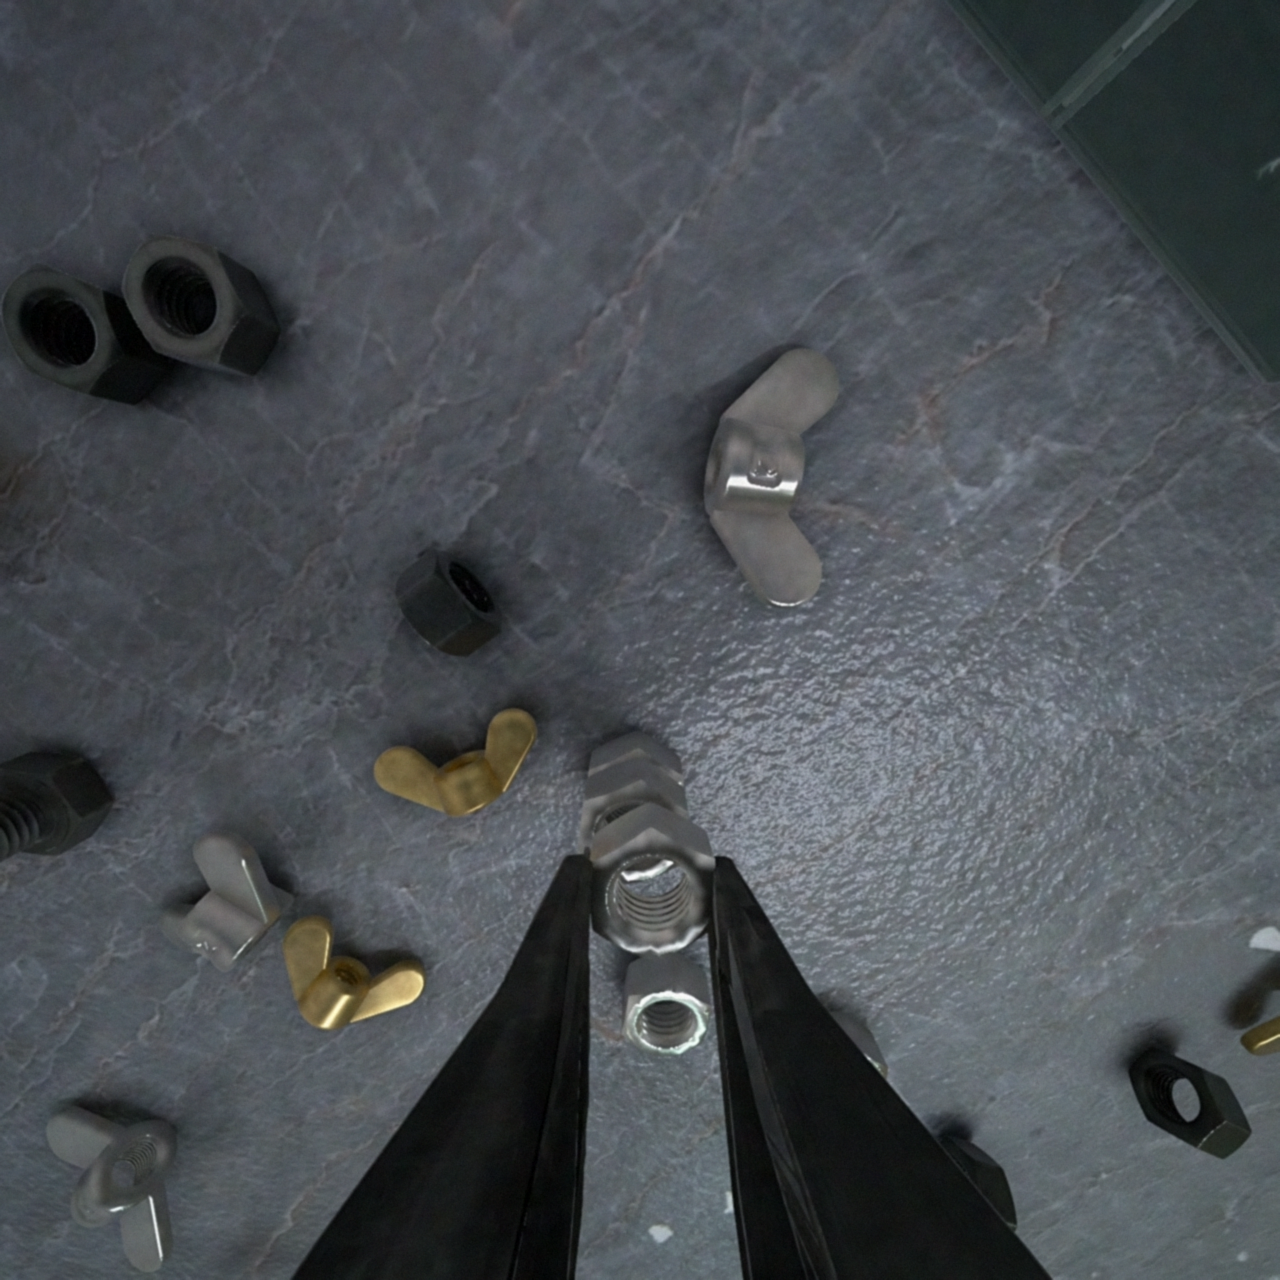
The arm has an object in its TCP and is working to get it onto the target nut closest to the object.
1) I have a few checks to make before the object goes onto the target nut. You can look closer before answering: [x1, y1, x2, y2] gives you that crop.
[510, 720, 790, 1000]
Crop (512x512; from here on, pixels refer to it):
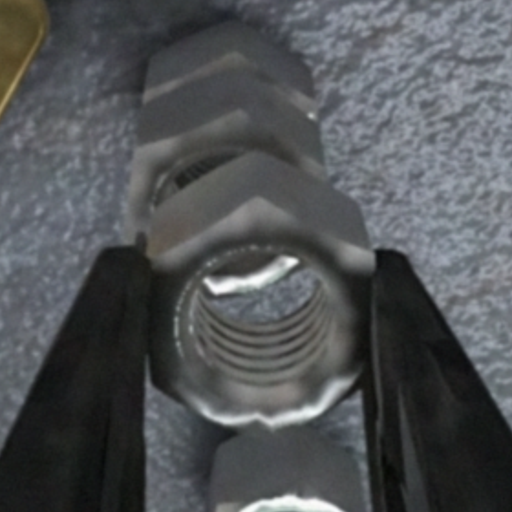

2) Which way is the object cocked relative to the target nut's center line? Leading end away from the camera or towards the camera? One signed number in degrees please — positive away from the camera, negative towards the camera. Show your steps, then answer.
Leading end at (257, 256)
10 mm back along its center line: (260, 310)
If it were straight, that would be at (261, 319)
The difference has a component of 9.3 px towards the camera
At about 8.19 px/mm, that's 9.3 / 8.19 = 1.1 mm
Its tail end leans asin(1.1 / 10) = 6° that way, so its leading end points away from the camera
Final answer: +6

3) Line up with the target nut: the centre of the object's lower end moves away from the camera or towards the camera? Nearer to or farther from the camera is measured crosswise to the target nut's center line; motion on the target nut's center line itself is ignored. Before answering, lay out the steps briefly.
Leading end at (257, 256), target nut at (223, 214)
Gap along the axis ≈ 5.4 mm
Pushed straight on, it lands at (256, 226)
Its miss has a component of 13.4 px away from the camera
Scale that way ≈ 7.29 px/mm
Offset = 13.4 / 7.29 = 1.8 mm
Final answer: Towards
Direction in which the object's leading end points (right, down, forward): [-0.01, -0.12, 0.99]
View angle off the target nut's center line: 35 degrees
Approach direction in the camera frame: [-0.01, -0.23, 0.97]
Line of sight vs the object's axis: 31 degrees
